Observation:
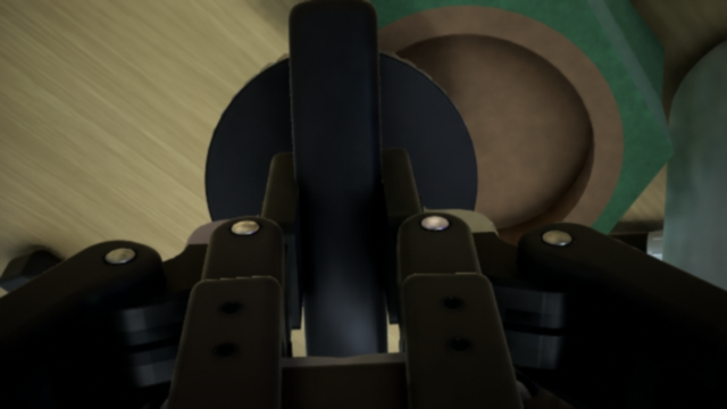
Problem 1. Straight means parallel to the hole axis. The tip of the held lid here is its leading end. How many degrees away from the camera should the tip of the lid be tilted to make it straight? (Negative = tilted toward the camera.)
-20°
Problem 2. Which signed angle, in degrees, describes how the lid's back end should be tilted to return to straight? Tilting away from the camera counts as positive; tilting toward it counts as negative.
+20°
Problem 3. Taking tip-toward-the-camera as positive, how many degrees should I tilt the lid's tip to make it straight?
20 degrees
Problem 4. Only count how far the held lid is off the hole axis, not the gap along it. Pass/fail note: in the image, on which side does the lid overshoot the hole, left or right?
Left
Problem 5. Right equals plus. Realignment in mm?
31.6 mm
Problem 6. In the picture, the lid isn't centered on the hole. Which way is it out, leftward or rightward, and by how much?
Leftward, 31.6 mm
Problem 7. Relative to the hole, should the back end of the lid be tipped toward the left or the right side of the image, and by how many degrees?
Toward the left side, 8 degrees
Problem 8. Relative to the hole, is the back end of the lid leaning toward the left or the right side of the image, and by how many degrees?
Toward the right side, 8 degrees
